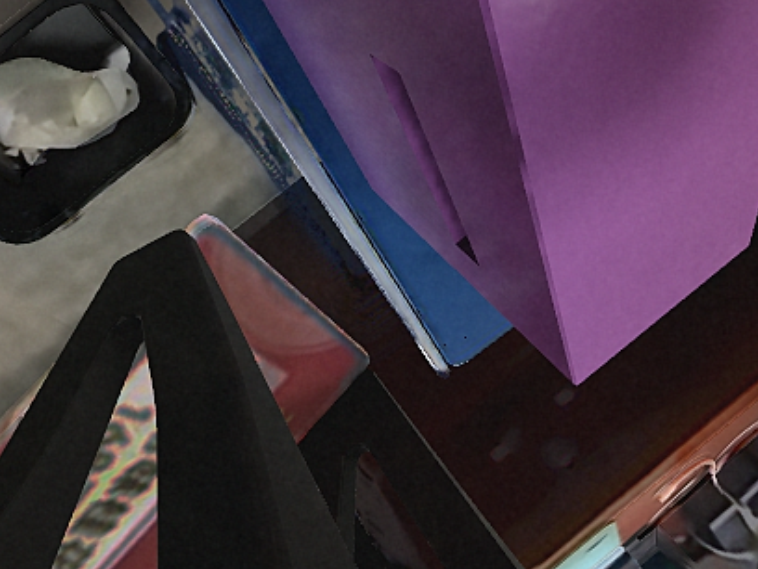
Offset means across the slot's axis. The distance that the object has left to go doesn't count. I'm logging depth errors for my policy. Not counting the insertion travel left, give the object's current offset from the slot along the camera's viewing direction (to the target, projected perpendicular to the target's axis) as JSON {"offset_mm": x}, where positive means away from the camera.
{"offset_mm": -3}

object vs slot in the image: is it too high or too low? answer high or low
low

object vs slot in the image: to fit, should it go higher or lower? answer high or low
high

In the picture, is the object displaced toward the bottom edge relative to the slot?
Yes

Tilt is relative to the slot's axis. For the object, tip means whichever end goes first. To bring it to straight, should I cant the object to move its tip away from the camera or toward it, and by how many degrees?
Tip toward the camera, 2°

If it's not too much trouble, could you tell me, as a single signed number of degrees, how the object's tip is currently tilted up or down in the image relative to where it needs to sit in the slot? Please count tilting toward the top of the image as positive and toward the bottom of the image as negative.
+8°

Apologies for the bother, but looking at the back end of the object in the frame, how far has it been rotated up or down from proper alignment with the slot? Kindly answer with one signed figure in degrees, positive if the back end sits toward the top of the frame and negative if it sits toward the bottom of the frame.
-8°

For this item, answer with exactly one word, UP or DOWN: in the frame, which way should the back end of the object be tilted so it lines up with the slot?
UP
